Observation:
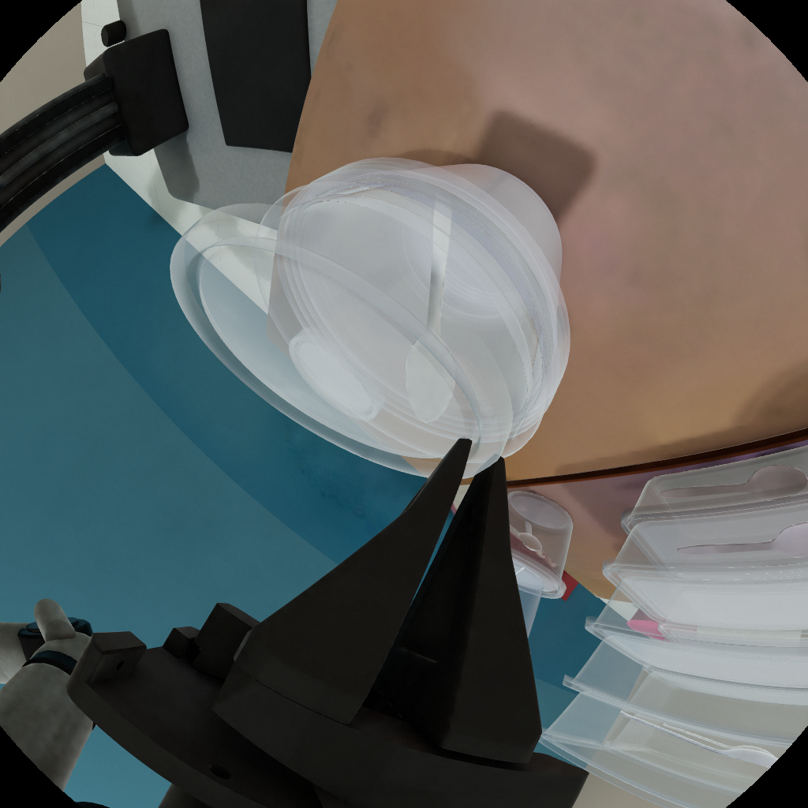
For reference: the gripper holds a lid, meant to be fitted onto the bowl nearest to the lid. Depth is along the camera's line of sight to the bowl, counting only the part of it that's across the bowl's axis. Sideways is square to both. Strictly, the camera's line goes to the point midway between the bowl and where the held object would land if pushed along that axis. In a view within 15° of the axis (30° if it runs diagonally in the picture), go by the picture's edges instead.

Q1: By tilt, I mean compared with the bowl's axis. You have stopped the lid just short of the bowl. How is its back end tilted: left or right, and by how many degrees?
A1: Right, 9°

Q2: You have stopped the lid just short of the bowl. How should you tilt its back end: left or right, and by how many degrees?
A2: Left, 9°

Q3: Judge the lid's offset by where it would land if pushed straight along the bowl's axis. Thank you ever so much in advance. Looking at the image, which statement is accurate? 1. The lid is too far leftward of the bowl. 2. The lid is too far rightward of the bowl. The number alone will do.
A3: 1

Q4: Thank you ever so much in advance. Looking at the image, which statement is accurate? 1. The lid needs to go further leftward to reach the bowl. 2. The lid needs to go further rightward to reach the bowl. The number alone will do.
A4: 2

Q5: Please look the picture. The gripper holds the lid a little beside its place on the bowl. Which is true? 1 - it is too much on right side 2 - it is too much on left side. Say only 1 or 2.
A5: 2
